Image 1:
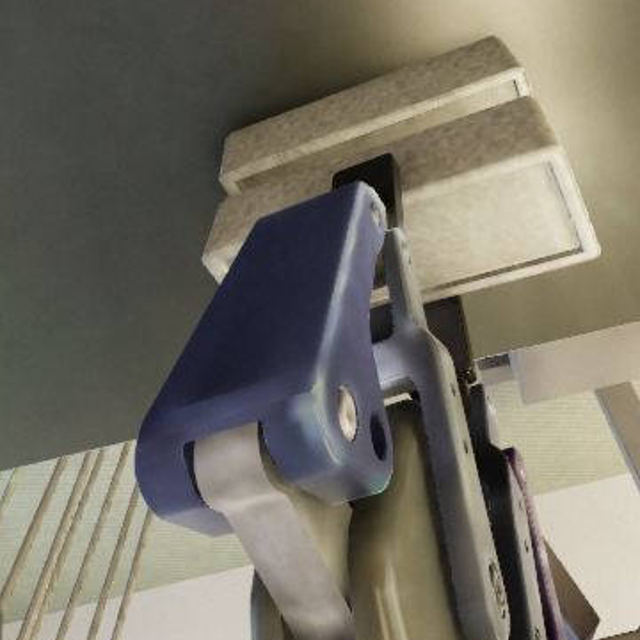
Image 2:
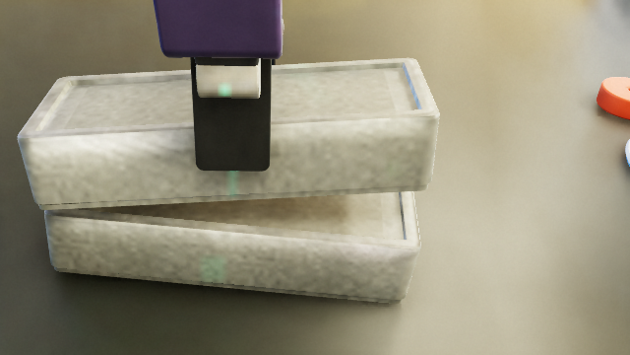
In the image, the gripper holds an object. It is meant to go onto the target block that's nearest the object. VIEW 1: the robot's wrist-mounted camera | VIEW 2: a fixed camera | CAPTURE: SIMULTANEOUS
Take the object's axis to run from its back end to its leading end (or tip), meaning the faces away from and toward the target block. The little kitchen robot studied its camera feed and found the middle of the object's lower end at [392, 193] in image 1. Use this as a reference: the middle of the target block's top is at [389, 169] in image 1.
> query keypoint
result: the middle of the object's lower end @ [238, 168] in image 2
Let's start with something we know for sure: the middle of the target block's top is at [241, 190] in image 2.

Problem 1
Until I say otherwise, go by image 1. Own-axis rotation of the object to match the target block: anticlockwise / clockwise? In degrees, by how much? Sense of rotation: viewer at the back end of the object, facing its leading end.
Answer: Clockwise, 4°

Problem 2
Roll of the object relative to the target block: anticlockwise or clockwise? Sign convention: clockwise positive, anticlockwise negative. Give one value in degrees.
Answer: -4

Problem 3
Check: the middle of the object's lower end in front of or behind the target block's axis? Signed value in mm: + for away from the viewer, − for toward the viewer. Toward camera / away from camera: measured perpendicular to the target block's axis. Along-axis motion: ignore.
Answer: 2.8

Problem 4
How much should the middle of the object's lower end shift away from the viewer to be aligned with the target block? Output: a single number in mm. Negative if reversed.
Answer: -2.8

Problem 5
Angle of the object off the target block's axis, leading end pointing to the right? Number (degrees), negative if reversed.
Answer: 8

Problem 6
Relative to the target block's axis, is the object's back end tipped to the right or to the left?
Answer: Left
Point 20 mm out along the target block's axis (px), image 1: [394, 204]
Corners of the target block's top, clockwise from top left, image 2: [84, 139], [412, 171], [423, 250], [39, 214]
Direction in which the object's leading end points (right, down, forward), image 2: [0.05, 0.86, 0.50]
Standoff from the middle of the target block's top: 11.2 mm
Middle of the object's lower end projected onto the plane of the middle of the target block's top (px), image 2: [237, 194]
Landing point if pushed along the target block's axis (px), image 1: [389, 174]
